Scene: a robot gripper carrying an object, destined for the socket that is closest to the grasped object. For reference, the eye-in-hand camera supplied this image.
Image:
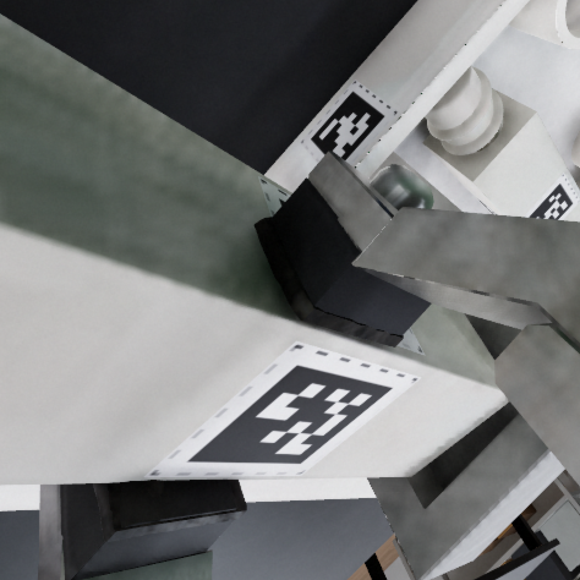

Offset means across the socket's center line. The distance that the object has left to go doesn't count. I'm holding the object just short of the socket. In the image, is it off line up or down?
up
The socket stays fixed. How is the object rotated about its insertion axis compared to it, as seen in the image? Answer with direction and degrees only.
clockwise 8 degrees
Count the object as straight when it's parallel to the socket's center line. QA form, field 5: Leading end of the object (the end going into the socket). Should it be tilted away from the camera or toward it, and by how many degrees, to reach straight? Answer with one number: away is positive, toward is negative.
2°
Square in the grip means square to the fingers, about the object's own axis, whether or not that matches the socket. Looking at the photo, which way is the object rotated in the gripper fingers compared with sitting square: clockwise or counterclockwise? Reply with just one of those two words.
clockwise
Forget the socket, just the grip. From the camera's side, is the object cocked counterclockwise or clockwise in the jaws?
clockwise
